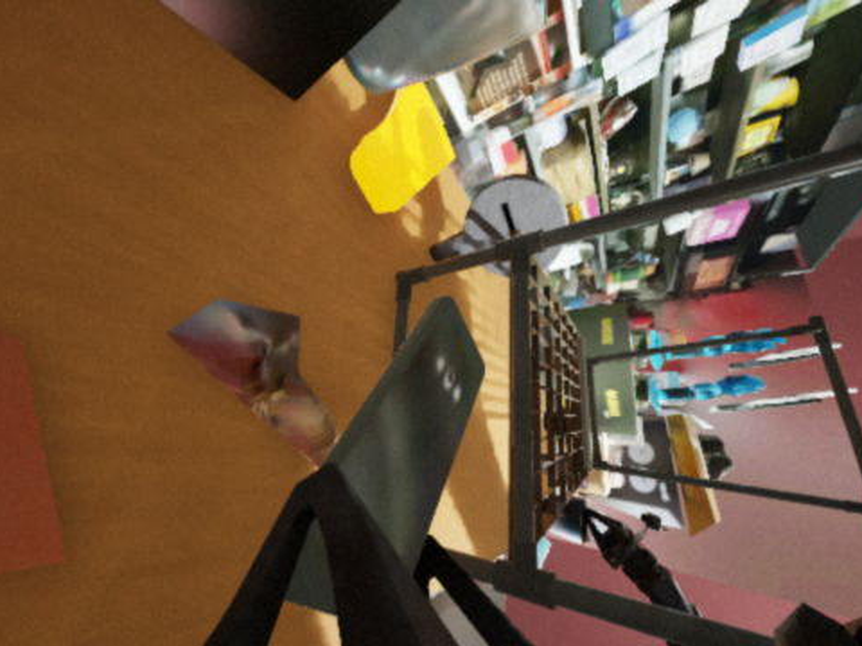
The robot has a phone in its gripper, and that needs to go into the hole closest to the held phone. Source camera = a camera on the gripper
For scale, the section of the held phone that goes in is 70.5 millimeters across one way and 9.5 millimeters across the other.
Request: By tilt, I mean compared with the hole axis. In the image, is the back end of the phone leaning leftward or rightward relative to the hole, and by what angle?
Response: Leftward, 2°
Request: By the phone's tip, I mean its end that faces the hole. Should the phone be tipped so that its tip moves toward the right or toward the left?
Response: Its tip should move toward the left.
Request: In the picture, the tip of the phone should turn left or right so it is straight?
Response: left
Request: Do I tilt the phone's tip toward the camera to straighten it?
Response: Yes.
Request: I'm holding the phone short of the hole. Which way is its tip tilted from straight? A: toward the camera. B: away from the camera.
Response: B
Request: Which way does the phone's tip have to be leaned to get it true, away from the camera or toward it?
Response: Toward
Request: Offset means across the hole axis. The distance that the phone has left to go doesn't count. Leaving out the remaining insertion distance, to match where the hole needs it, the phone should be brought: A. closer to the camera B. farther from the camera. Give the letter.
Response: B
